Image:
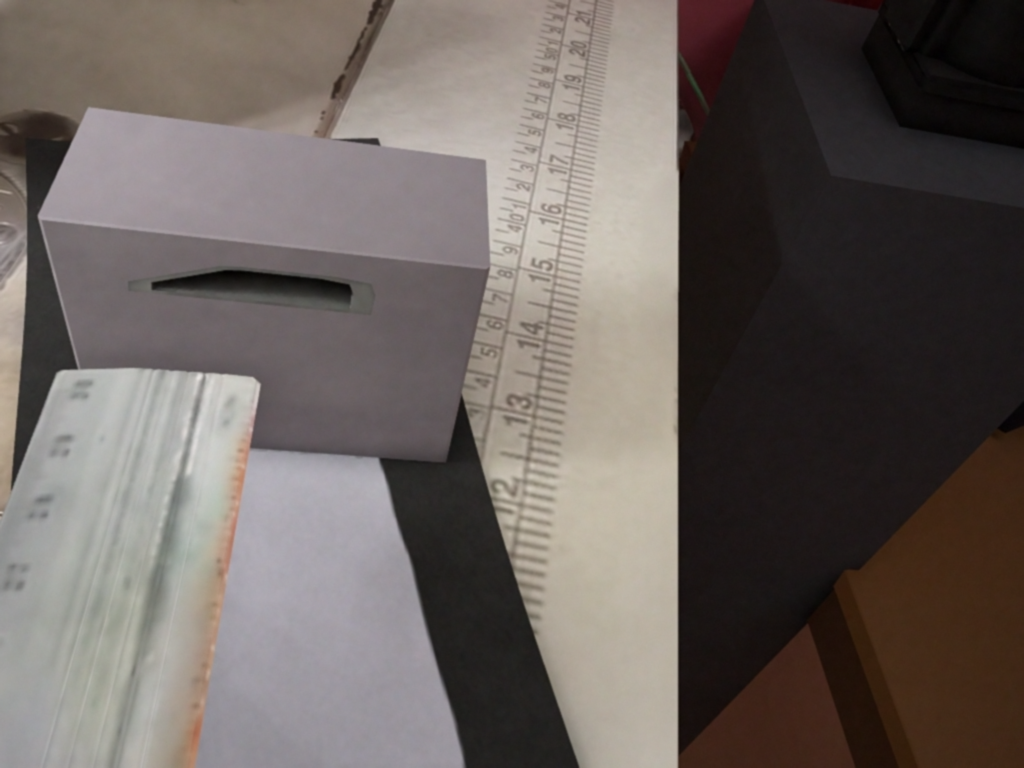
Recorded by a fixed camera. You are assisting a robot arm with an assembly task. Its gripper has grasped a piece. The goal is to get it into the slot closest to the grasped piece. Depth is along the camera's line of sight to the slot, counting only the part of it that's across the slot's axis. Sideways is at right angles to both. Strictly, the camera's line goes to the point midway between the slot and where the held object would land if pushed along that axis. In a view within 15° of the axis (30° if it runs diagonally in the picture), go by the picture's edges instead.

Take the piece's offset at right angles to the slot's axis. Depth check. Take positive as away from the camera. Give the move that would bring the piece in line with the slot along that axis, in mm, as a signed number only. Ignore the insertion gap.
+0.9

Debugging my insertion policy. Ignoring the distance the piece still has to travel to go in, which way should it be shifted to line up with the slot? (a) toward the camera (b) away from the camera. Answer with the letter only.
b

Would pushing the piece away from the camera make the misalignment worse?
No

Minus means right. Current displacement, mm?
10.5 mm
